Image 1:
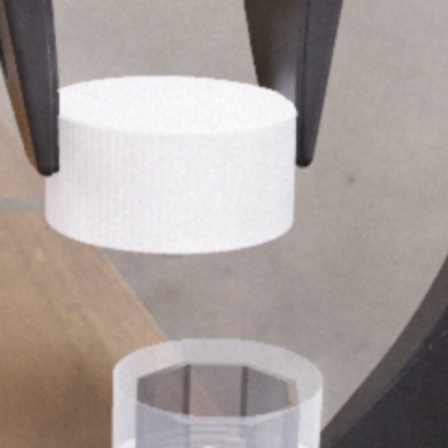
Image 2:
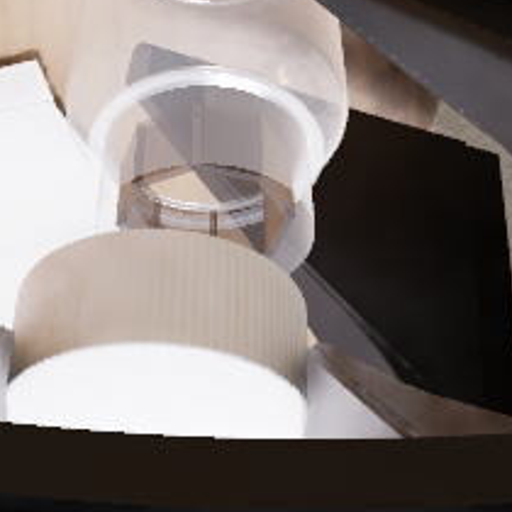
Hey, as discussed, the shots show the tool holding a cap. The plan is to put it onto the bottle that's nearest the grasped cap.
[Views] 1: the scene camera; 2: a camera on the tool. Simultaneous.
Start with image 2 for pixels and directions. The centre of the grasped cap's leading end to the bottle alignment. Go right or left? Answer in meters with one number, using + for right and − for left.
0.0054

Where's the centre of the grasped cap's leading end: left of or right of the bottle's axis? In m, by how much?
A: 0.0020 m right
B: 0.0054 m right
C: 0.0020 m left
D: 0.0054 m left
D

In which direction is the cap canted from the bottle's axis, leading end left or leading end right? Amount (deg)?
0°

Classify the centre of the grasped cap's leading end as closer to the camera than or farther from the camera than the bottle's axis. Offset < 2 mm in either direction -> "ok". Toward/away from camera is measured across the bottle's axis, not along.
closer

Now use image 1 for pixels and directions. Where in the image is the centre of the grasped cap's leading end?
(170, 217)

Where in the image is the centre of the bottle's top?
(217, 391)

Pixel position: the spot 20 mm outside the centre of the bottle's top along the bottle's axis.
(220, 266)

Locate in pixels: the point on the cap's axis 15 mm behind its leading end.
(171, 119)

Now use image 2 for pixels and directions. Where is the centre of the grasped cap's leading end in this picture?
(161, 316)

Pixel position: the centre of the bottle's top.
(204, 222)

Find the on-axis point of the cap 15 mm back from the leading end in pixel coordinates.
(156, 409)

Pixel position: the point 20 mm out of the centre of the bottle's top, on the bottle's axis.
(202, 327)

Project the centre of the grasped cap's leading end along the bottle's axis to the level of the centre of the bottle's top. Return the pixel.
(168, 180)

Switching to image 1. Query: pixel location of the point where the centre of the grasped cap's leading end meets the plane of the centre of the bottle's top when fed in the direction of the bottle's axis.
(168, 372)
